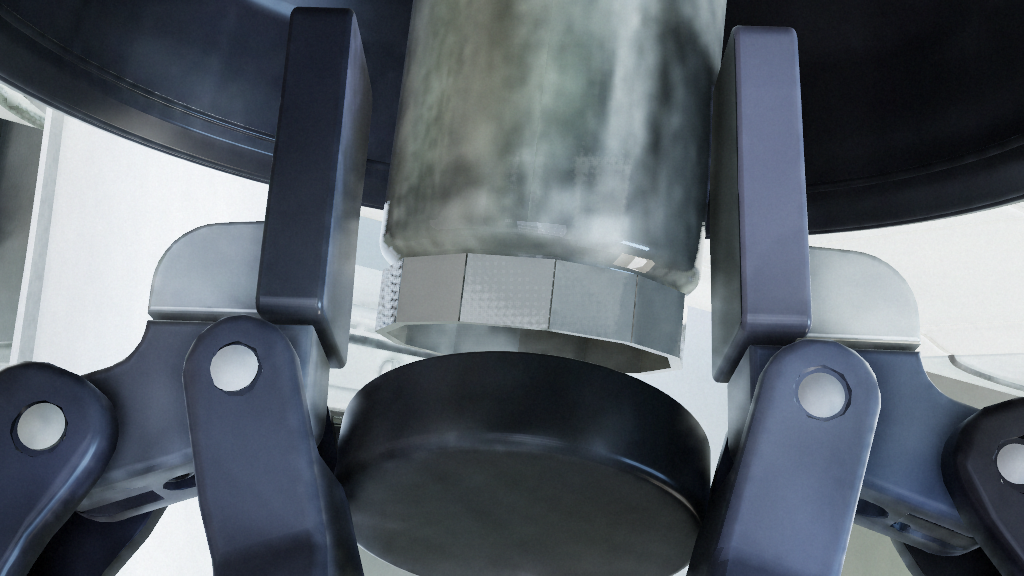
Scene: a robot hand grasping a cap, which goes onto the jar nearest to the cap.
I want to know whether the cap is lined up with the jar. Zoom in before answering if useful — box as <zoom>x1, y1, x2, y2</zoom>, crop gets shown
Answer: <zoom>330, 6, 900, 576</zoom>
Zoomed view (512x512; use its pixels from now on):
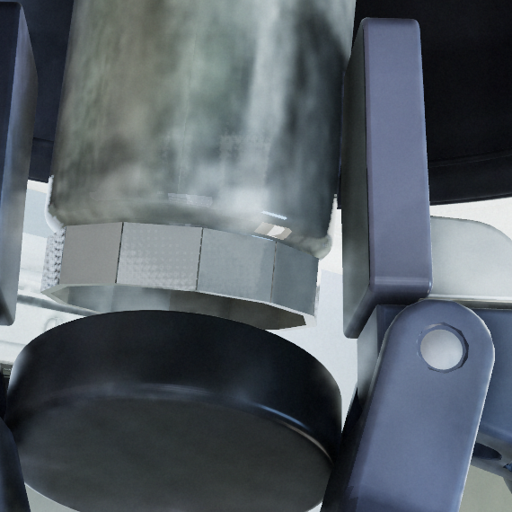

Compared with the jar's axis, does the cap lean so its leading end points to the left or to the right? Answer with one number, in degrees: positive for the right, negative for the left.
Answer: -1

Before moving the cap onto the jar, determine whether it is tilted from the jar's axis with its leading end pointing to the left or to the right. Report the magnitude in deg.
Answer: Left, 1°

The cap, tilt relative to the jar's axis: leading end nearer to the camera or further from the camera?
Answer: Further

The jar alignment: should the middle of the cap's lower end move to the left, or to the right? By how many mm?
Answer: Left, 0.8 mm

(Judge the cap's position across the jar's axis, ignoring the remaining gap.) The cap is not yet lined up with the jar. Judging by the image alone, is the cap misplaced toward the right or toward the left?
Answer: Toward the right

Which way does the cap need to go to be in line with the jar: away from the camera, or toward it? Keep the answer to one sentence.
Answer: It needs to go away from the camera.

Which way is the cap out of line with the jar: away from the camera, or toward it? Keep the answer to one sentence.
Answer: It is out of line toward the camera.

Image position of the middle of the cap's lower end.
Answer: [175, 395]

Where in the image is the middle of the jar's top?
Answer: [179, 309]

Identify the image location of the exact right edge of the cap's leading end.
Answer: [339, 412]

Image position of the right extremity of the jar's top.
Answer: [317, 325]

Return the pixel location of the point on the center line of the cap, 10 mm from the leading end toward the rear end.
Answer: [168, 464]

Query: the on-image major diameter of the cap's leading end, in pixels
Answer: 331 px

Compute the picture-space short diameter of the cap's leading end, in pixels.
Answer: 152 px

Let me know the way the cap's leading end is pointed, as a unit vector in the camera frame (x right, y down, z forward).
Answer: [0.09, -0.82, 0.56]

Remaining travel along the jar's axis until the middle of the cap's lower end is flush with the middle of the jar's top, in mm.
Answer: 12.0 mm

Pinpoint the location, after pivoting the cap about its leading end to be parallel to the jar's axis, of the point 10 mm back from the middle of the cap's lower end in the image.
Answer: [167, 470]

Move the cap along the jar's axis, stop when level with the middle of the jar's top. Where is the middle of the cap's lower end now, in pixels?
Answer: [185, 308]
